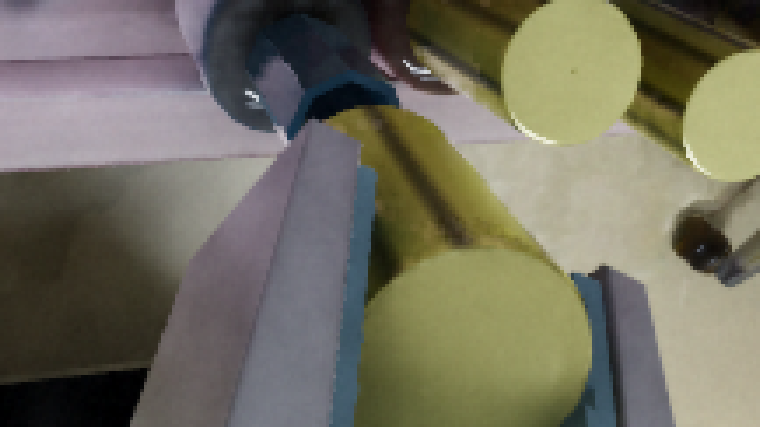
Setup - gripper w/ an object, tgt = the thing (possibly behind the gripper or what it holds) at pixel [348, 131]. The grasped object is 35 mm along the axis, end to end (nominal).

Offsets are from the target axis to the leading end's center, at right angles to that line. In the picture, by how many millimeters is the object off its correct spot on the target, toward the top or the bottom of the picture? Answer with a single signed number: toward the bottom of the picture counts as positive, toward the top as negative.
-1.1 mm
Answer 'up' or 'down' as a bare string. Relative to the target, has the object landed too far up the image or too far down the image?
up
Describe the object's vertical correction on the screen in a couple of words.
Move it down
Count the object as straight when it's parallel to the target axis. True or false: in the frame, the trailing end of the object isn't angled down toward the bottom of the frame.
True
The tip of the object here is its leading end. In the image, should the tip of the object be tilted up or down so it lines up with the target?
up
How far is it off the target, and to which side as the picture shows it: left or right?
3.6 mm to the left
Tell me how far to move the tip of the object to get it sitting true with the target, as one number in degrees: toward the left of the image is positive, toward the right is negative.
3°
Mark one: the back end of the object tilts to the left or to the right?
left
